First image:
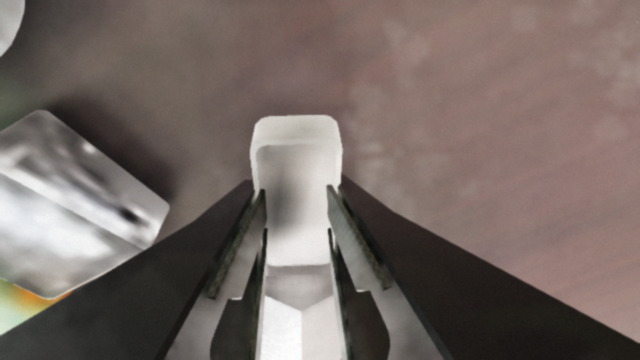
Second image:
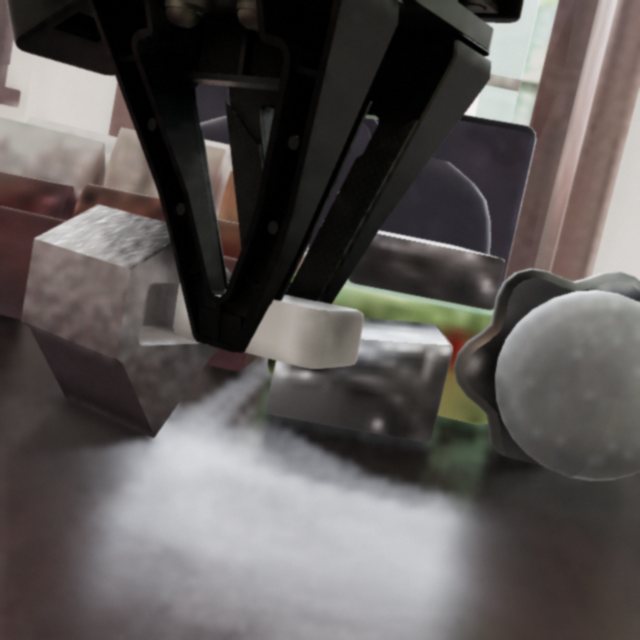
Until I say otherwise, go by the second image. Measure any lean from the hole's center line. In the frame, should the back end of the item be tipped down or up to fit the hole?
down

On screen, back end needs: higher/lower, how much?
Lower, 4°

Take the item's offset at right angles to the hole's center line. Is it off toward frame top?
Yes
